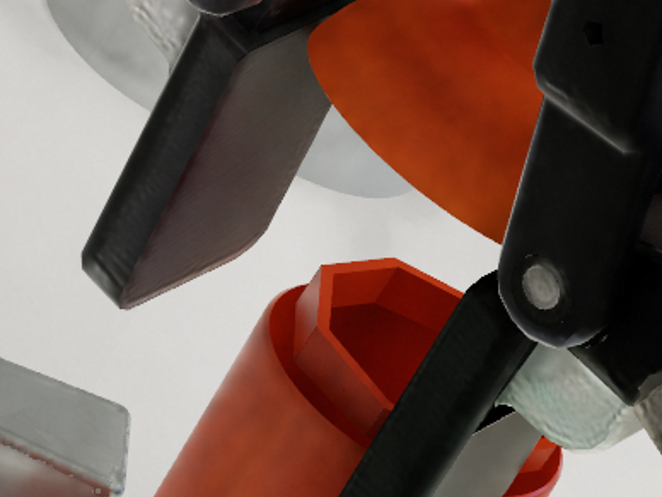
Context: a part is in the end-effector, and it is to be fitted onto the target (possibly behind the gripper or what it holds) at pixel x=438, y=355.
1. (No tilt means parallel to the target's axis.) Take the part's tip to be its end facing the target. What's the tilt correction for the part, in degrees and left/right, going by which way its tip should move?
5° right

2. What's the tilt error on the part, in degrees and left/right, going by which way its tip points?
5° left

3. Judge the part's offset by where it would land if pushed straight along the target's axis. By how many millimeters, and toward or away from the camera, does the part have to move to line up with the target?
14 mm away from the camera.

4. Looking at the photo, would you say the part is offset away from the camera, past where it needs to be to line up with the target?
No

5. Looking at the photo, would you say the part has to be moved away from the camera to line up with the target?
Yes

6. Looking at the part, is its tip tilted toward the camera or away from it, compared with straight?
toward

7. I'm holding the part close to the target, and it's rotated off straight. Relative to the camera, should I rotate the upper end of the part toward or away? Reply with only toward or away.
toward

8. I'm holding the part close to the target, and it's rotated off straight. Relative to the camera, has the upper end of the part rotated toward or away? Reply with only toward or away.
away

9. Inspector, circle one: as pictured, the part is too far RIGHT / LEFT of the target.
Left

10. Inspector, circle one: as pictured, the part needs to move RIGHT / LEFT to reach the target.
Right
